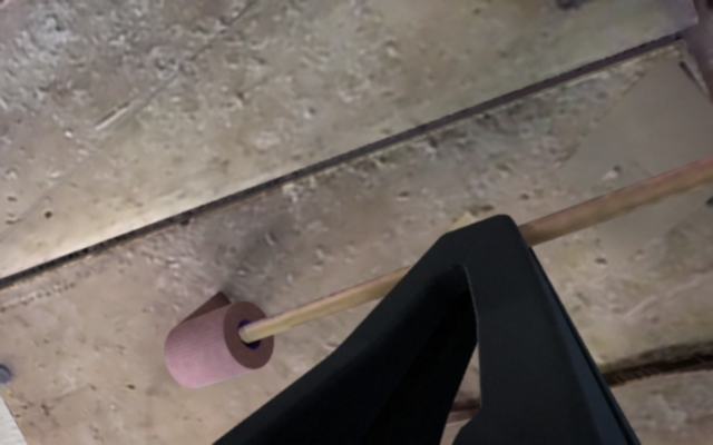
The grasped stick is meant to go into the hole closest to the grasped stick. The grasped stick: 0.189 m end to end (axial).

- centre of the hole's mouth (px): x=249, y=334
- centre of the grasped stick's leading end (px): x=245, y=334
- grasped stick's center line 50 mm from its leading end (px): x=427, y=270
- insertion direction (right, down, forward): [-0.78, 0.33, 0.53]
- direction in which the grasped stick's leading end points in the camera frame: [-0.78, 0.33, 0.53]
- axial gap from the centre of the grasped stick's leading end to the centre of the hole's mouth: 1.1 mm
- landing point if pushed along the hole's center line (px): x=241, y=335
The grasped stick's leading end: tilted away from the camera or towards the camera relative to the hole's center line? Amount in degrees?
0°
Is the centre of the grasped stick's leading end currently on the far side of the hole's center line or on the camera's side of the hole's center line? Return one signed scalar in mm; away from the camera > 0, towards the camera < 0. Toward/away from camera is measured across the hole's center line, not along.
-2.6
